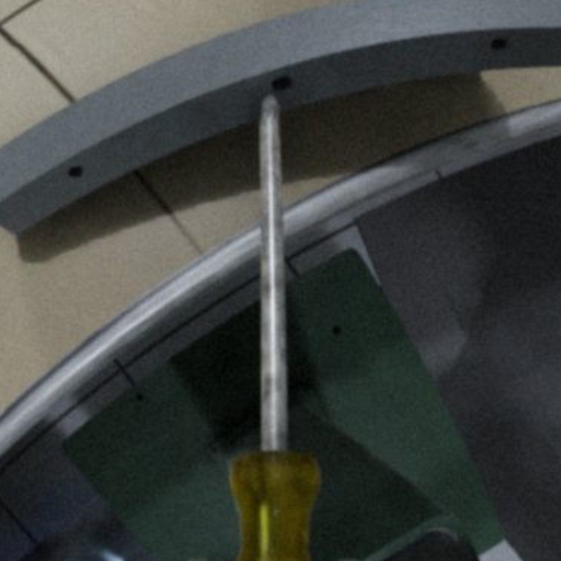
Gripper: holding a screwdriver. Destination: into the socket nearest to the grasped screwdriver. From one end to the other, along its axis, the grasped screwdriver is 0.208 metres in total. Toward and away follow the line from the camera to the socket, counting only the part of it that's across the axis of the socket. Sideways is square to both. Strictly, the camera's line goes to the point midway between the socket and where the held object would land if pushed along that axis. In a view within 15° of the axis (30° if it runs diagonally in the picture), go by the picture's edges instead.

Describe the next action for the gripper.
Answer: Swing the screwdriver's back end 13 degrees right and 8 degrees away from the camera, pivoting on its leading end. Move the screwdriver 5 mm right and 1 mm towards the camera. Then slide it straight in.
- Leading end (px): (270, 95)
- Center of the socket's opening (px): (282, 83)
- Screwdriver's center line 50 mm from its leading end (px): (272, 200)
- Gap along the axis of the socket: 3 mm
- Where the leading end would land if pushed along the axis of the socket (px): (268, 90)
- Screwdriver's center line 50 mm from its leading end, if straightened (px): (321, 202)
